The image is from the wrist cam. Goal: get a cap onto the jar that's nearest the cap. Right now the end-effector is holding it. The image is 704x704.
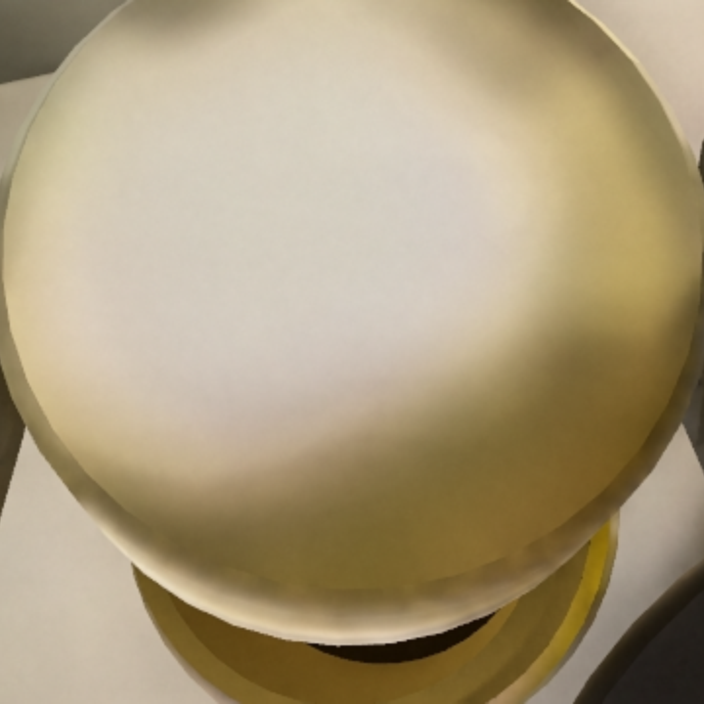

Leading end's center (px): [346, 333]
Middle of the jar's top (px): [341, 503]
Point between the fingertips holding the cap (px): [345, 283]
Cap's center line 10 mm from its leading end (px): [349, 270]
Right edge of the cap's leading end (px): [656, 339]
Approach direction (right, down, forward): [0.14, 0.11, 0.98]
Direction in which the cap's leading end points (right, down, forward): [0.01, 0.27, 0.96]
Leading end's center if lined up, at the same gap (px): [313, 502]
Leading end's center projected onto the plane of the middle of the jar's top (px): [369, 357]
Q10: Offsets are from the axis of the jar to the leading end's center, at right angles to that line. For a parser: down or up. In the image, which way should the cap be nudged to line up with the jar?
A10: down
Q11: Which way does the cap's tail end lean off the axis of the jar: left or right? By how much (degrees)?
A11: Right, 7.6°
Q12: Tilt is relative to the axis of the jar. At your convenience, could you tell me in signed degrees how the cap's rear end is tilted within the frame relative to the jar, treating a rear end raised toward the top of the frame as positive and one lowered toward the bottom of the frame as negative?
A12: +9.0°
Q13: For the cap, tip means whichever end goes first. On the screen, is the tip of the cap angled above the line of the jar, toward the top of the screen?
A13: No
